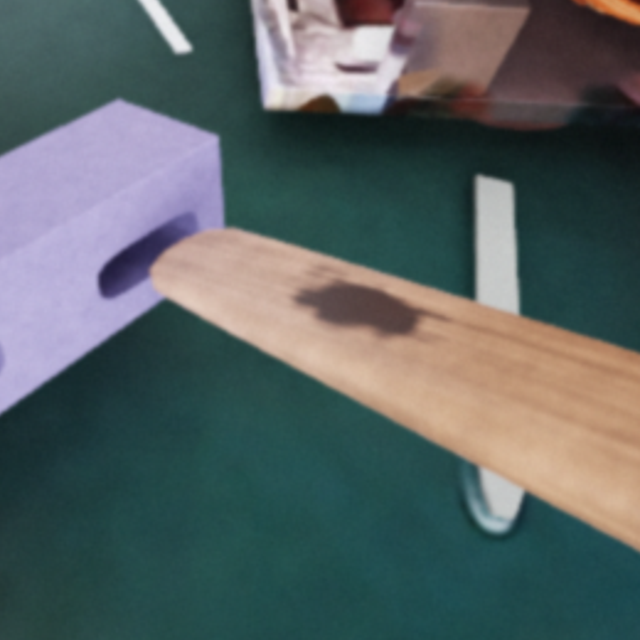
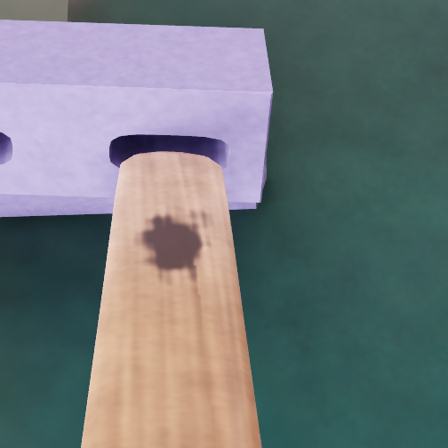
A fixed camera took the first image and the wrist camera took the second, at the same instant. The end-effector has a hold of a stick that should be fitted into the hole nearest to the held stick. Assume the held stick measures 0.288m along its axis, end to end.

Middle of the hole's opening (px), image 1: [150, 254]
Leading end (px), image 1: [174, 249]
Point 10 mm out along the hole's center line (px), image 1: [186, 273]
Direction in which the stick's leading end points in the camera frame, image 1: [-0.70, -0.30, 0.65]
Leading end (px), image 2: [171, 155]
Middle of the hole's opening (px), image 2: [169, 153]
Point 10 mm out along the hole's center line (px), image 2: [169, 178]
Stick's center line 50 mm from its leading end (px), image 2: [171, 285]
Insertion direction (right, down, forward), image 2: [0.02, -0.56, 0.83]
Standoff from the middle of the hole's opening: 7 mm
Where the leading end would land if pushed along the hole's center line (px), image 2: [171, 138]
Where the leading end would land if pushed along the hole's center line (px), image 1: [149, 236]
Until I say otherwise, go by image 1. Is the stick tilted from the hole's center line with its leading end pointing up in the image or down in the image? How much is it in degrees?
Down, 3°
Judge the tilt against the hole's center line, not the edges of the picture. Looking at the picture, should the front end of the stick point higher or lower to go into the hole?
higher
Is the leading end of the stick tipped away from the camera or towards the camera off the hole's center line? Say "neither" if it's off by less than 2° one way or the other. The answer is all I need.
Away
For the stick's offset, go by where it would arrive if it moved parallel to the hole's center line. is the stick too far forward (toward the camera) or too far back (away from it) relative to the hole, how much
too far forward, 3 mm
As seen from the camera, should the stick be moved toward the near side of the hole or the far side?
far
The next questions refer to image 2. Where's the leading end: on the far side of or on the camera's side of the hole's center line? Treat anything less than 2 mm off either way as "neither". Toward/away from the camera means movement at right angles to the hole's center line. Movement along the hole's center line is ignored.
Camera's side
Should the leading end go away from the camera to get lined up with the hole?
Yes
